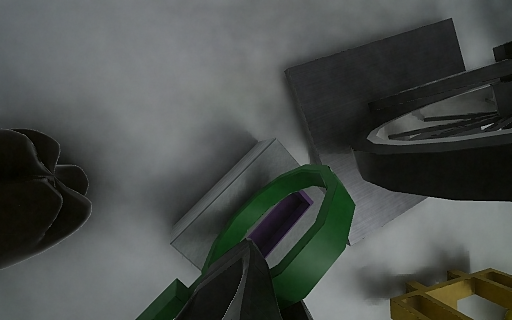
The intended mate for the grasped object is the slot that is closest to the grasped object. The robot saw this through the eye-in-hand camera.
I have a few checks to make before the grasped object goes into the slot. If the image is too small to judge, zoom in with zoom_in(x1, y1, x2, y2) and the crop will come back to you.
zoom_in(150, 90, 380, 320)
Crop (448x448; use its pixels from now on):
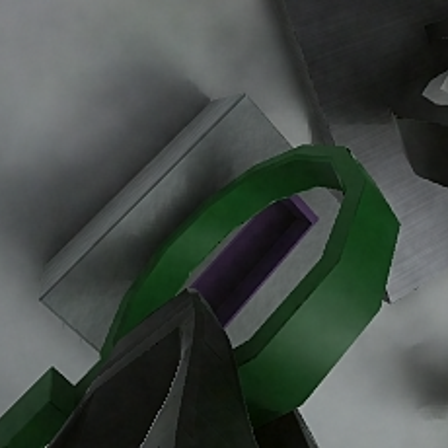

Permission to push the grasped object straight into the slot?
Not yet. Shift the grasped object 1.63 cm to the right and 1.39 cm toward the bottom of the picture. Then slide it straight in.

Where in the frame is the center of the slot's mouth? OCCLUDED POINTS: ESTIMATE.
(239, 272)

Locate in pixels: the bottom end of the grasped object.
(195, 235)

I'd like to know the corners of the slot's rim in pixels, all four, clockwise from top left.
(281, 189), (312, 223), (194, 361), (157, 326)

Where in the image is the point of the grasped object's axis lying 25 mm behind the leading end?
(221, 255)

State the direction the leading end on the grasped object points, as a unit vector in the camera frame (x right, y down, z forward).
[-0.29, 0.01, 0.96]

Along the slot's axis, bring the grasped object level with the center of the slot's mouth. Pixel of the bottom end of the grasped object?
(192, 233)
